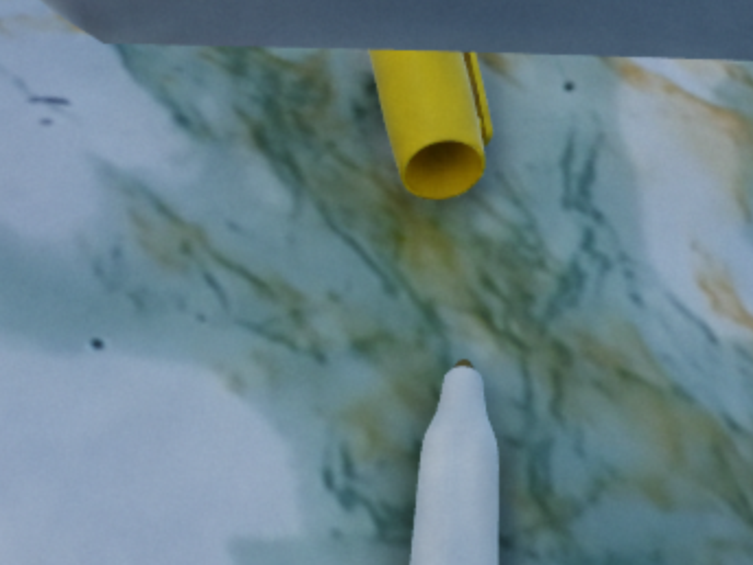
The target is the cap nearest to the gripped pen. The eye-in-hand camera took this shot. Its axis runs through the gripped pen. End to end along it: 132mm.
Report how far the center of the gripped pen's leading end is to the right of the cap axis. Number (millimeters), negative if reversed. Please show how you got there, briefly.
Leading end at (464, 360), cap at (443, 170)
Gap along the axis ≈ 27.4 mm
Pushed straight in, it lands at (425, 185)
Its miss has a component of 21.0 px to the left
Scale that way ≈ 8.18 px/mm
Offset = 21.0 / 8.18 = 2.6 mm
Final answer: -2.6
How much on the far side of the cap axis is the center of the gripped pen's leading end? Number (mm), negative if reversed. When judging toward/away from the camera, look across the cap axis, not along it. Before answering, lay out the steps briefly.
Leading end at (464, 360), cap at (443, 170)
Gap along the axis ≈ 27.4 mm
Pushed straight in, it lands at (425, 185)
Its miss has a component of 10.6 px further from the camera
Scale that way ≈ 5.74 px/mm
Offset = 10.6 / 5.74 = 1.8 mm
Final answer: 1.8
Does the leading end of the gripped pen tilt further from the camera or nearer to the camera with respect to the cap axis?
further
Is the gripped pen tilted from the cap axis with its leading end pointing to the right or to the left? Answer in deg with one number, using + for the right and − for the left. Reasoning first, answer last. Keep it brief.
Leading end at (464, 360)
20 mm back along its center line: (456, 512)
If it were straight, that would be at (498, 514)
The difference has a component of 40.1 px to the left
At about 9.81 px/mm, that's 40.1 / 9.81 = 4.1 mm
Its back end leans asin(4.1 / 20) = 12° that way, so its leading end points to the right
Final answer: 12
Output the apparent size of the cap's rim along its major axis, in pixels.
77
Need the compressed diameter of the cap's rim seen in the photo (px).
54
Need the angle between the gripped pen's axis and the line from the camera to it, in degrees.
51
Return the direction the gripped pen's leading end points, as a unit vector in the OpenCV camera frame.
[0.09, -0.79, 0.61]
